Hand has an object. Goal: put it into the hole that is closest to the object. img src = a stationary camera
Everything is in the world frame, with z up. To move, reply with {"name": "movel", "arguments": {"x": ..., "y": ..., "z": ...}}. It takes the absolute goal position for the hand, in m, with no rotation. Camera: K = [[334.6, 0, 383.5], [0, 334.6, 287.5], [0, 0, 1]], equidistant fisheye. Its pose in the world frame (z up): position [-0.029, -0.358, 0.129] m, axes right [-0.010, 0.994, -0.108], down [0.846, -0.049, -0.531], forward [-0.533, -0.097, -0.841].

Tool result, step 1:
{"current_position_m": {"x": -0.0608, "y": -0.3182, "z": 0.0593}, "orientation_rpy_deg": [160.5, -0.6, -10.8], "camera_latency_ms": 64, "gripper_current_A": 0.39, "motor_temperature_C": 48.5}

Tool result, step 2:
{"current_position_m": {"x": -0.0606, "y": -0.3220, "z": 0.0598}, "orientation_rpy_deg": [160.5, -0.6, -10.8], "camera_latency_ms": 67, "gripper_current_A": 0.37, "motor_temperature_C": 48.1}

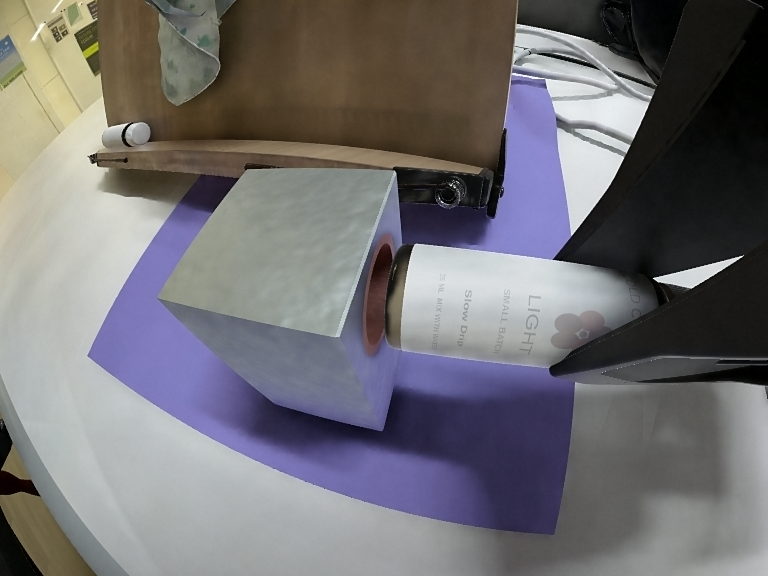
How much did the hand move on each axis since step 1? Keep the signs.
{"x": 0.0002, "y": -0.0038, "z": 0.0005}
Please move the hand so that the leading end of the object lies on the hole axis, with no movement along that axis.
{"name": "movel", "arguments": {"x": -0.0629, "y": -0.3215, "z": 0.0550}}
